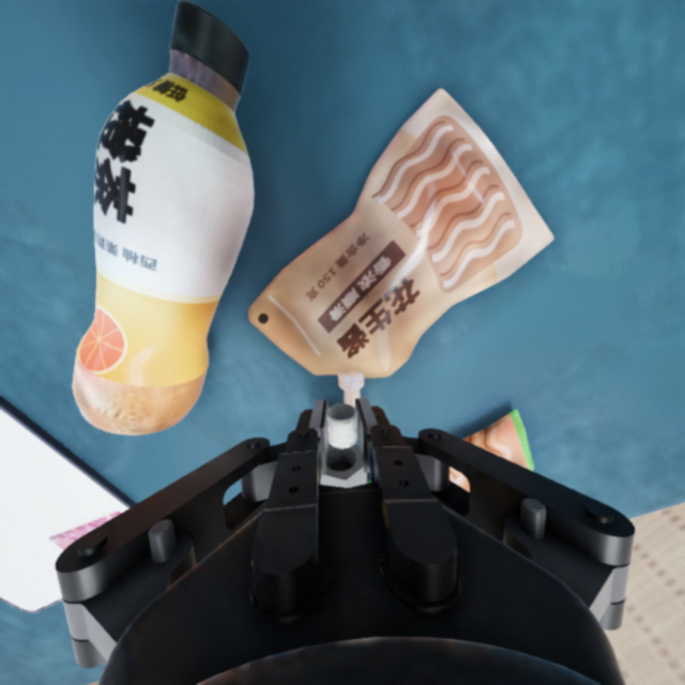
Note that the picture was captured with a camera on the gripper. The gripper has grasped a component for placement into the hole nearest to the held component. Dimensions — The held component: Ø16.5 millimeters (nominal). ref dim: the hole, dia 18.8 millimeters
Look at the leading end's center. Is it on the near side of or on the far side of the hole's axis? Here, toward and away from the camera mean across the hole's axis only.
Near side
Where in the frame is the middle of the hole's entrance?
(340, 458)
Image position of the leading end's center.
(342, 439)
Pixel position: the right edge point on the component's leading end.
(357, 438)
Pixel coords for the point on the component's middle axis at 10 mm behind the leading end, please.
(342, 425)
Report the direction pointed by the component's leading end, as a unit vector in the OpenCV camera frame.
[0.03, 0.92, 0.40]
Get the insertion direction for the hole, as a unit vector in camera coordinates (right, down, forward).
[0.05, 0.93, 0.37]
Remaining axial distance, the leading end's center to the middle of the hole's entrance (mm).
18.7 mm
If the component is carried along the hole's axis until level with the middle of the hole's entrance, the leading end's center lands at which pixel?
(344, 464)
